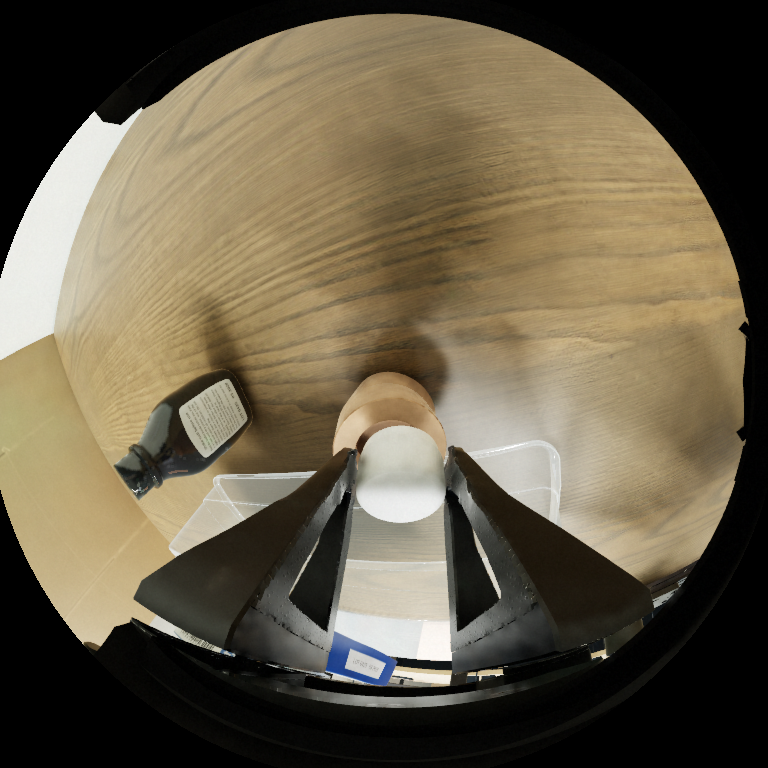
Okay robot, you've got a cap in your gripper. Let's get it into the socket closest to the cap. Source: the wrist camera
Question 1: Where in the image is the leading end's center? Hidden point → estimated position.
[400, 456]
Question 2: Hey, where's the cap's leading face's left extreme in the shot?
[363, 460]
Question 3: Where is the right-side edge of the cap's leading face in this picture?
[438, 451]
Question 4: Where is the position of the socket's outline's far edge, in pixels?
[397, 481]
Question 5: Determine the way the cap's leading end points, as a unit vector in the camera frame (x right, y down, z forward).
[0.04, -0.43, 0.90]
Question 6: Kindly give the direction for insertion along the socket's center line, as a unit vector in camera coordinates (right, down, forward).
[-0.07, -0.25, 0.97]
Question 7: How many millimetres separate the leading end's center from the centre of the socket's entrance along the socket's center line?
15.5 mm
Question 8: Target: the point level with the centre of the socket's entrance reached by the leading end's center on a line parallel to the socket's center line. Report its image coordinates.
[396, 438]
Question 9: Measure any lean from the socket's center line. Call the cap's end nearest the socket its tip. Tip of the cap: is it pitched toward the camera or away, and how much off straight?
Toward, 10°
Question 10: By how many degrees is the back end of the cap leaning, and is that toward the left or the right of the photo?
9°, toward the left.
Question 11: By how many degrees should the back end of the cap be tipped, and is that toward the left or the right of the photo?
9°, toward the right.
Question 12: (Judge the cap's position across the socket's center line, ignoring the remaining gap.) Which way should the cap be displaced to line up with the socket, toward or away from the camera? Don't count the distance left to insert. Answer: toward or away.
away
